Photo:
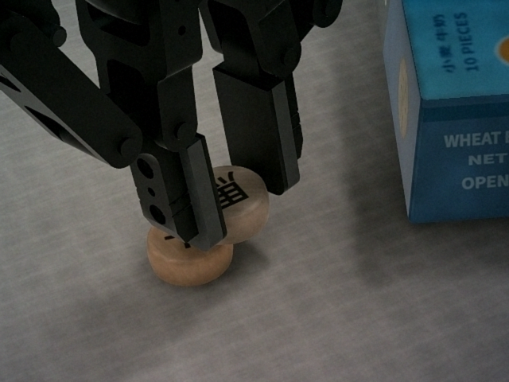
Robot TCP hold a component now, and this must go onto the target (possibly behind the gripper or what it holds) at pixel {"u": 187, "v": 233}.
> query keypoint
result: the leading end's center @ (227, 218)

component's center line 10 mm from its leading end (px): (223, 192)
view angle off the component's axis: 49.4°
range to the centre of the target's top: 42.6 cm
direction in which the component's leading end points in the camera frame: [0.11, 0.76, 0.64]
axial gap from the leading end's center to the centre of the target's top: 3.0 mm
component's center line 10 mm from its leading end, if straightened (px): (224, 192)
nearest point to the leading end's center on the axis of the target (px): (186, 225)
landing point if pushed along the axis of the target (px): (229, 226)
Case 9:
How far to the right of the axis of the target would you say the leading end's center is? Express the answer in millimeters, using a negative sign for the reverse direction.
+12.2
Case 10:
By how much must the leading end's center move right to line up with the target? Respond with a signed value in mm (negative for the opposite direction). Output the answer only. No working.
-12.2
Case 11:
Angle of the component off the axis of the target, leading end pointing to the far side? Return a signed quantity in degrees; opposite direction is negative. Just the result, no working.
-0.6
